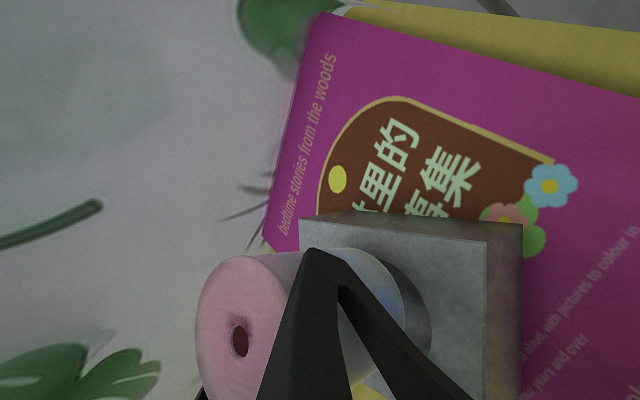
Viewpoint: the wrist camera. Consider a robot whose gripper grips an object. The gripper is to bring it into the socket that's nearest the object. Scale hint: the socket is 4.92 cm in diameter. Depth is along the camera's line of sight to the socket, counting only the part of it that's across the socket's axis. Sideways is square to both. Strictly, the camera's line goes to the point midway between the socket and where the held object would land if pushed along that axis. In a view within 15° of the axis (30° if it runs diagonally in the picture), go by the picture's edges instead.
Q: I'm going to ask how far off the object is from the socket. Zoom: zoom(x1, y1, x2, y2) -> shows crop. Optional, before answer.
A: zoom(130, 60, 470, 400)
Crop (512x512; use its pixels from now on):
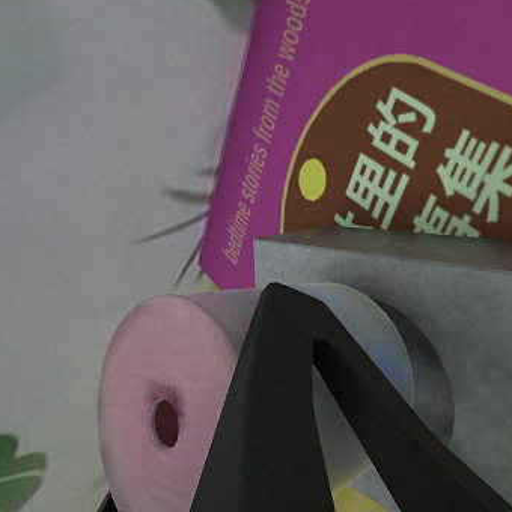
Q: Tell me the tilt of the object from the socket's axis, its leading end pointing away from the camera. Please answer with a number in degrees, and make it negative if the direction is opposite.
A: 12
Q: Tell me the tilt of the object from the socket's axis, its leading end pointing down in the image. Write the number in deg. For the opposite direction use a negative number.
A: 4
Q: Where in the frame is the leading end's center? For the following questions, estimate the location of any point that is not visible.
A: (332, 372)
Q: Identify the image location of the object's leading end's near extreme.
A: (403, 335)
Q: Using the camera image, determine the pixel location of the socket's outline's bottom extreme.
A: (419, 472)
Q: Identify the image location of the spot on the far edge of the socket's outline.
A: (322, 407)
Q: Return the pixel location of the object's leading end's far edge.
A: (273, 402)
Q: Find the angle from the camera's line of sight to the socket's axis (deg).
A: 44 degrees
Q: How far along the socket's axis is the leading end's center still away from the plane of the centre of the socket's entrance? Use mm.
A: 11.7 mm
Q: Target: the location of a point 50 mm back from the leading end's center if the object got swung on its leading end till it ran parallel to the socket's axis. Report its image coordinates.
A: (166, 453)
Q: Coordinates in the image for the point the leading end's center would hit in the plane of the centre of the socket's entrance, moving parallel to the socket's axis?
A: (358, 359)
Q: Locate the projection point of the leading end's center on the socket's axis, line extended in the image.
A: (345, 397)
